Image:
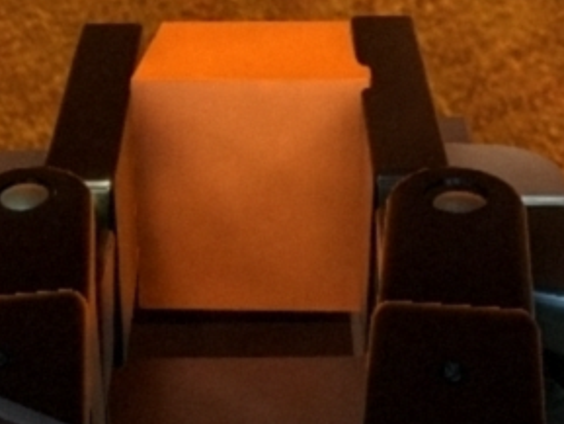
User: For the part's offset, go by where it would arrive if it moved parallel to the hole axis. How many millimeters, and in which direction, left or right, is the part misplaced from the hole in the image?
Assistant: 4 mm, right

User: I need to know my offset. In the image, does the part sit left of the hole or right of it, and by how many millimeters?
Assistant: Right of it, 4 mm

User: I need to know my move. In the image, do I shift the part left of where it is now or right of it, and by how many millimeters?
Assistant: Left of it, 4 mm

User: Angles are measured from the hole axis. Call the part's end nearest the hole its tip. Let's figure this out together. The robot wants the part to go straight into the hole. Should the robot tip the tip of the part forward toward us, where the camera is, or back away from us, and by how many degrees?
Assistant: Back away from us, 9 degrees.

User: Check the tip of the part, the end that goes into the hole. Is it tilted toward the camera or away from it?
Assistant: Toward the camera

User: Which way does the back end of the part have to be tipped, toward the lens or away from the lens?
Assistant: Toward the lens

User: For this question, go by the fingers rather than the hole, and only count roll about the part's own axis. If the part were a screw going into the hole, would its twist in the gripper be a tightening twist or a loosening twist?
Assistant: It would be a tightening twist of 3 degrees.

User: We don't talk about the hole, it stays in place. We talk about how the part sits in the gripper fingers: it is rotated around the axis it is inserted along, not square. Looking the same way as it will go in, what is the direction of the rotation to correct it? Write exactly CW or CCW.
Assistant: CCW

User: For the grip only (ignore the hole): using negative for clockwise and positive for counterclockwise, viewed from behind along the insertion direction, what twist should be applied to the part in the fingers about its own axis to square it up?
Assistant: 3°

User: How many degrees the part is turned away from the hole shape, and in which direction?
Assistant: 3° clockwise

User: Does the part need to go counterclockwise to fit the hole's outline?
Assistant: Yes

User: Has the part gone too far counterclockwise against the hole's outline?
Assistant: No
